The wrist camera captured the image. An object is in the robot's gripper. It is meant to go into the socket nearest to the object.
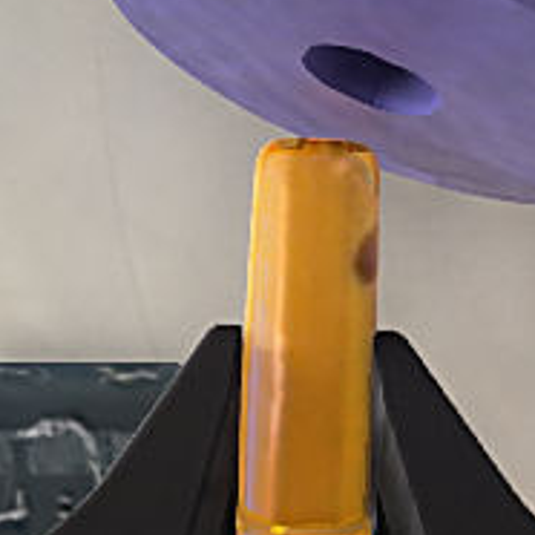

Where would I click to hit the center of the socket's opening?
(370, 81)

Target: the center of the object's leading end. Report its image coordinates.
(318, 138)

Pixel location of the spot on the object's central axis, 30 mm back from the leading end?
(306, 450)

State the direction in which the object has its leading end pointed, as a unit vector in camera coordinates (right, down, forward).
[0.05, -0.99, 0.16]

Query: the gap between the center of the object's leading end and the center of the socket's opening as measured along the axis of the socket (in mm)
3.5 mm

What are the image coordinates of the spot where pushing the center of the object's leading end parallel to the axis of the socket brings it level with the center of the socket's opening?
(330, 108)

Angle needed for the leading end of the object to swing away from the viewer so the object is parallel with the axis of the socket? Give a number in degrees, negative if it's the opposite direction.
14

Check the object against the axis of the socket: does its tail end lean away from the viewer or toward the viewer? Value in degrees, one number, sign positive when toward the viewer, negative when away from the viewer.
-14

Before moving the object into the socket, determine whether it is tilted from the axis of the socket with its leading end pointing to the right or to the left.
left

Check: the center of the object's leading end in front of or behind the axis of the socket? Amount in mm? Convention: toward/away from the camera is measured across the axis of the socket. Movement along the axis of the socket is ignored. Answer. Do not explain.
behind, 12.0 mm

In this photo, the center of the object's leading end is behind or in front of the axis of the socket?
behind
